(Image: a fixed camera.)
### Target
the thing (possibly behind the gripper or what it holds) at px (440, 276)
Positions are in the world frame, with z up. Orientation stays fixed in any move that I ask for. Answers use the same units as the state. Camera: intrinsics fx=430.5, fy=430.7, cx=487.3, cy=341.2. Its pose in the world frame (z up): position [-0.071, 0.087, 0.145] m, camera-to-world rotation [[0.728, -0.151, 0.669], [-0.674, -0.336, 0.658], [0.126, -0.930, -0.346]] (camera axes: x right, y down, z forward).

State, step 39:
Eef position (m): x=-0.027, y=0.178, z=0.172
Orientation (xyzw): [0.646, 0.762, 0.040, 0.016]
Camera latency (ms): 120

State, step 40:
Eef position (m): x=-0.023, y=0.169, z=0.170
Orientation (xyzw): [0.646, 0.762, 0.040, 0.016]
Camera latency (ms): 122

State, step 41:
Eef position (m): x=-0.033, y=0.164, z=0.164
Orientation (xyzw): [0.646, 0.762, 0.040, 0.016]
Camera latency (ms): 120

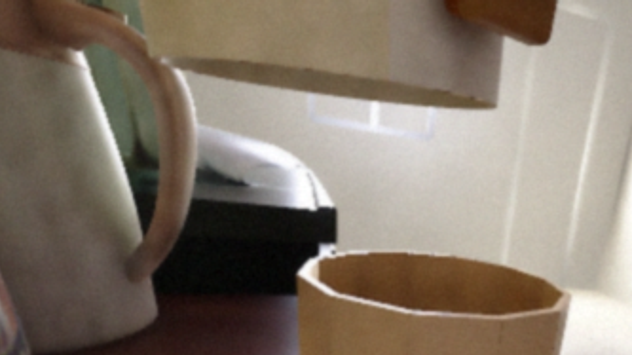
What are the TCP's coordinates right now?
x=-0.033, y=0.164, z=0.164
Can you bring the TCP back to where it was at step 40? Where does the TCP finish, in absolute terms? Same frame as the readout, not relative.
x=-0.023, y=0.169, z=0.170
